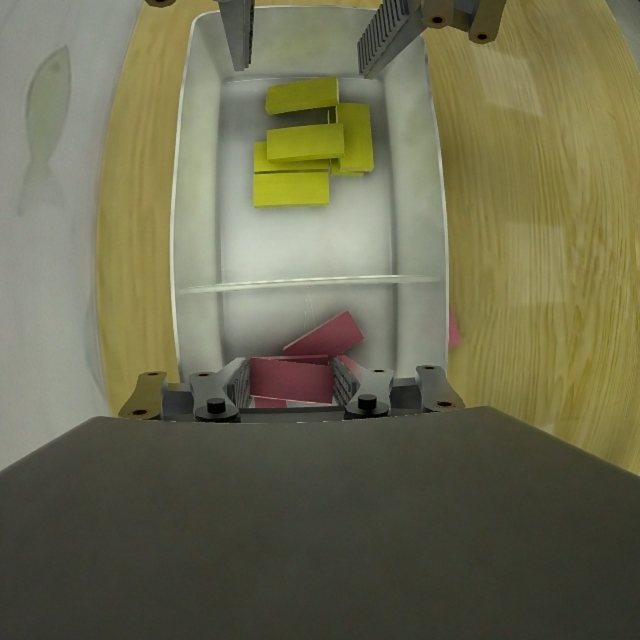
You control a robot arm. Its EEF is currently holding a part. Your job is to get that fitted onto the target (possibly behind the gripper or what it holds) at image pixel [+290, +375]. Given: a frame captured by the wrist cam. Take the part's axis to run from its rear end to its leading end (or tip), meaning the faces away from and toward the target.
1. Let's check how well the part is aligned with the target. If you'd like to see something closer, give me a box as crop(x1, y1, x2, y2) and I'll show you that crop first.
crop(200, 280, 350, 430)
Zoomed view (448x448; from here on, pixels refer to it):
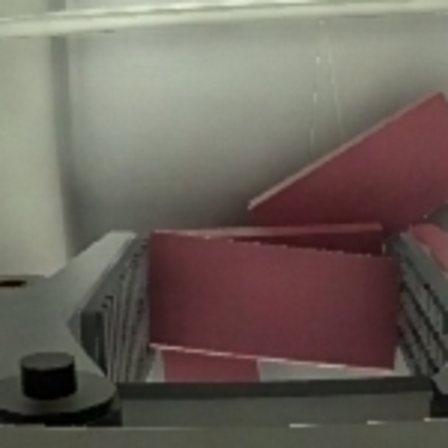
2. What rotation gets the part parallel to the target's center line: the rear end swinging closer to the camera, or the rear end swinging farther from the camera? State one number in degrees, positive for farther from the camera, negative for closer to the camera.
25
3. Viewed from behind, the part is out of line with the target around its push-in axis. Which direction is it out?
Clockwise
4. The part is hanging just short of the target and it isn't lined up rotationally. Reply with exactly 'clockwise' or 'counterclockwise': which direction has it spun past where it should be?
clockwise
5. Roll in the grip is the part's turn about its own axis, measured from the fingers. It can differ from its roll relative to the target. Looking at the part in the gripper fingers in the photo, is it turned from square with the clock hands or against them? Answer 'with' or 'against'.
with
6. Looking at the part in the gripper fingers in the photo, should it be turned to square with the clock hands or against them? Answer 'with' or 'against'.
against
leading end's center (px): (271, 306)
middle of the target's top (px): (269, 285)
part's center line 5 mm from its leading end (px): (270, 302)
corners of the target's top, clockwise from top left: (149, 238), (384, 229), (387, 328), (158, 338)
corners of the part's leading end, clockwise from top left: (155, 238), (399, 265), (390, 372), (141, 345)
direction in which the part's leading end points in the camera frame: [-0.08, 0.31, 0.95]
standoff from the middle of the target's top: 13.2 mm
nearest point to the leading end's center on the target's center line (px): (268, 306)
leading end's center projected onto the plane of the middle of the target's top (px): (271, 285)
